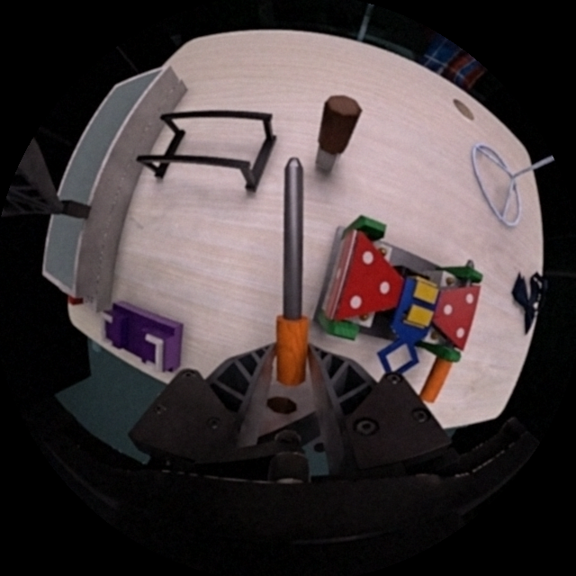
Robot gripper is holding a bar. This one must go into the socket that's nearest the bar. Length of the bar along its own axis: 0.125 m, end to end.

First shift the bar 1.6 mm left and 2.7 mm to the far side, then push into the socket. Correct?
No. That move goes the wrong way. Swing the bar's tail end 10° right and 7° to the far side, pivoting on its leading end. Shift the bar 1.6 mm left and 2.7 mm to the near side. Then push it straight in.
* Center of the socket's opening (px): [282, 404]
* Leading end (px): [291, 378]
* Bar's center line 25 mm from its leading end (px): [291, 341]
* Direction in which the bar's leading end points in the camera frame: [-0.01, 0.99, 0.16]
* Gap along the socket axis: 19.4 mm
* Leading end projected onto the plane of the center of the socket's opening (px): [285, 403]
